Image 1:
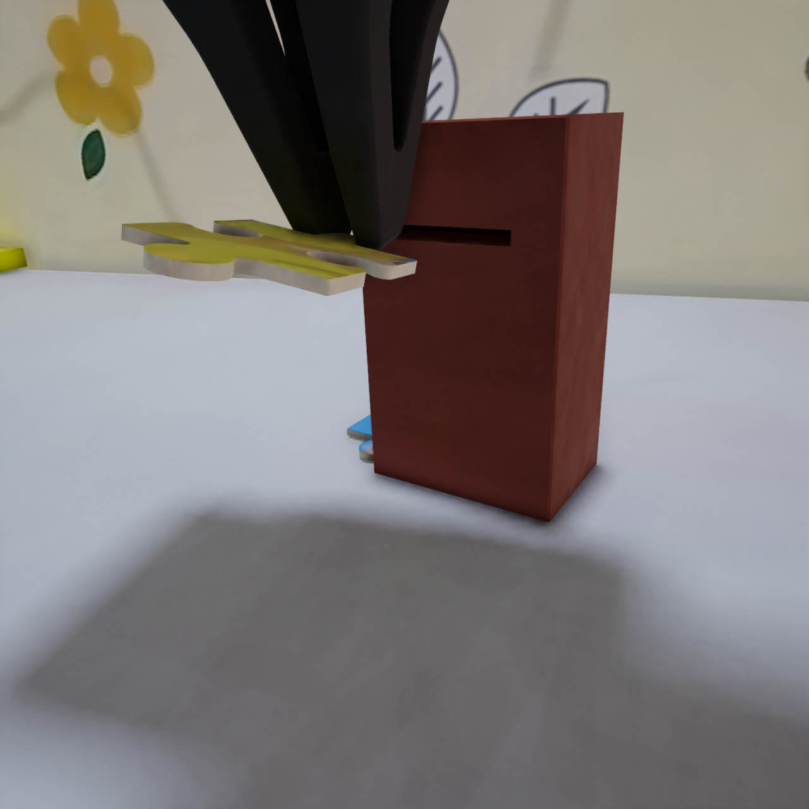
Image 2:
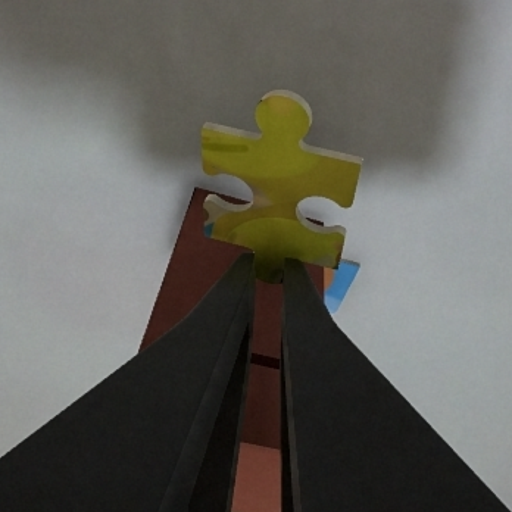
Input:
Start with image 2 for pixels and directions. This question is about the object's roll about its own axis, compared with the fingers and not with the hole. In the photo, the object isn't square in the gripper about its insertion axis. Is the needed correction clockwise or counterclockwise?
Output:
Counterclockwise
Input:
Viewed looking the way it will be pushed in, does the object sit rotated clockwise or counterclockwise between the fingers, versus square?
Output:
clockwise
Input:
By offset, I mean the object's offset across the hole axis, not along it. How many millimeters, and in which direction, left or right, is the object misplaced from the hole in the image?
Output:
1 mm, left
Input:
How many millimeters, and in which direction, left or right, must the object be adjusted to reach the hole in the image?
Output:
1 mm, right
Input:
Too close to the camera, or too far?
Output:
Too close.
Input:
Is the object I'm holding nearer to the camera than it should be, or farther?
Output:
It's nearer than it should be.
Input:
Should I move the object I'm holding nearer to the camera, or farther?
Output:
I should move it farther.
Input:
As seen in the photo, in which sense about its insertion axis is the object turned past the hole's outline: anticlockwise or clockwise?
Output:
clockwise
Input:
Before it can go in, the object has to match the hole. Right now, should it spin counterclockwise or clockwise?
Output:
counterclockwise
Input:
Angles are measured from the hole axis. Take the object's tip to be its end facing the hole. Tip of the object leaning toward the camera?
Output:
No
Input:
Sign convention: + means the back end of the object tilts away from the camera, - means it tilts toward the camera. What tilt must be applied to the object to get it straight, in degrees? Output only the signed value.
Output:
+9
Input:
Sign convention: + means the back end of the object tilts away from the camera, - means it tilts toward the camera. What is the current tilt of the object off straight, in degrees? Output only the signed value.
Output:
-9
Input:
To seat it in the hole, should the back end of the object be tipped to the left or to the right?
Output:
right
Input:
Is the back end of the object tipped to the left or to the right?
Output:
left
